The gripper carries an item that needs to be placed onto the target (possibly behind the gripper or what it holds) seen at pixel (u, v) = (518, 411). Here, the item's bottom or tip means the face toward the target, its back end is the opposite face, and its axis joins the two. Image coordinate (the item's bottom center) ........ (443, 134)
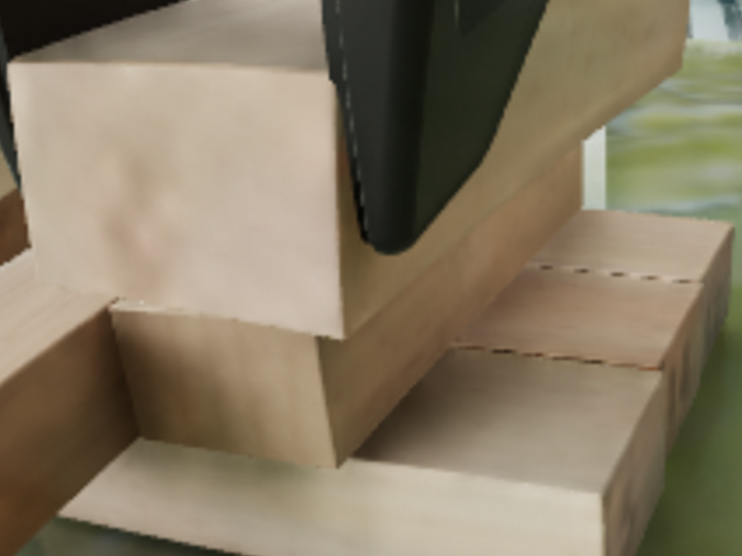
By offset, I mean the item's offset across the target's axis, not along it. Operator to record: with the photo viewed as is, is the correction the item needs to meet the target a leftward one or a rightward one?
Rightward
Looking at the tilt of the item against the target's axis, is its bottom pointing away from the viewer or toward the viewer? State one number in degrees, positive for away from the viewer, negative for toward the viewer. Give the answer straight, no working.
2
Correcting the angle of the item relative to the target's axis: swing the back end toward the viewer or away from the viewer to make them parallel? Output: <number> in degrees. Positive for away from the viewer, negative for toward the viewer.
2
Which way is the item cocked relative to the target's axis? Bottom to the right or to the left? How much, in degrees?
4° left
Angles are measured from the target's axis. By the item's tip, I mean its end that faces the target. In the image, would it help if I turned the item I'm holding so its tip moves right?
Yes
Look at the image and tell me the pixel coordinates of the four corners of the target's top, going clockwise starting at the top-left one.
(453, 343), (671, 370), (603, 499), (347, 459)
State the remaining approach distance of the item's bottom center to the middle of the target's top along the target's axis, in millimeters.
28.1 mm
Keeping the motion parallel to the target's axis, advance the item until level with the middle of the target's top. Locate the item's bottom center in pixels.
(462, 414)
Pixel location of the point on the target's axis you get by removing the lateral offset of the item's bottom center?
(506, 131)
